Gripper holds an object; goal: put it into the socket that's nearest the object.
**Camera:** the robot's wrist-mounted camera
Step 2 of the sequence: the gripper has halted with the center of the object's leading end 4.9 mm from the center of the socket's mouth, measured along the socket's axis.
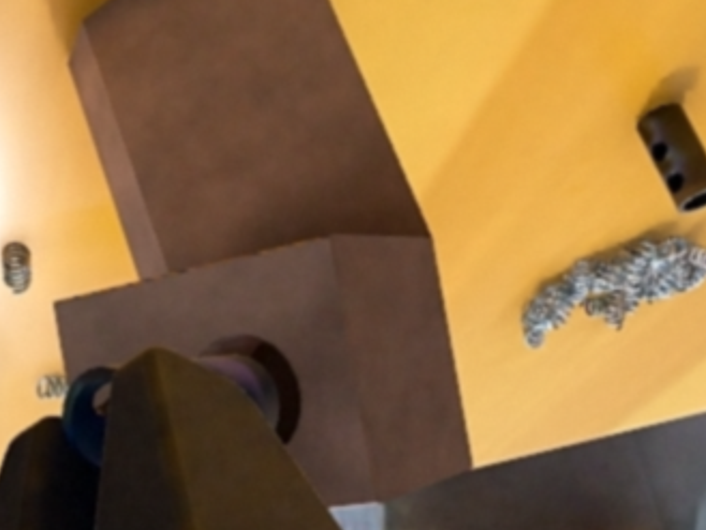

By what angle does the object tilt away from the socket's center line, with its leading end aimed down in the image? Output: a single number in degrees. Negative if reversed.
2
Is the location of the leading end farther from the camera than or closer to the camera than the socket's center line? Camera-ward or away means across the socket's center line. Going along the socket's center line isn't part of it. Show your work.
Leading end at (240, 404), socket at (241, 399)
Gap along the axis ≈ 4.9 mm
Pushed straight in, it lands at (267, 398)
Its miss has a component of 25.0 px closer to the camera
Scale that way ≈ 9.81 px/mm
Offset = 25.0 / 9.81 = 2.5 mm
=> Closer
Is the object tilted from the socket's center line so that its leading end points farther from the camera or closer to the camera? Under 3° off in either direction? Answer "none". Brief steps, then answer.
If it were straight, the object would be seen about 30° from end-on
It's seen about 35° from end-on
Its rear end leans 35 - 30 = 5° farther from the camera, so its leading end points closer to the camera
=> Closer
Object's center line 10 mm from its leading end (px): (168, 414)
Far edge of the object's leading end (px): (200, 411)
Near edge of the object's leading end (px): (281, 396)
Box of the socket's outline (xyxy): [185, 333, 301, 464]
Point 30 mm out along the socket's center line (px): (33, 437)
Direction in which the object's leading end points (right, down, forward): [0.63, -0.06, 0.77]
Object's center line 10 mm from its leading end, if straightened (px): (177, 415)
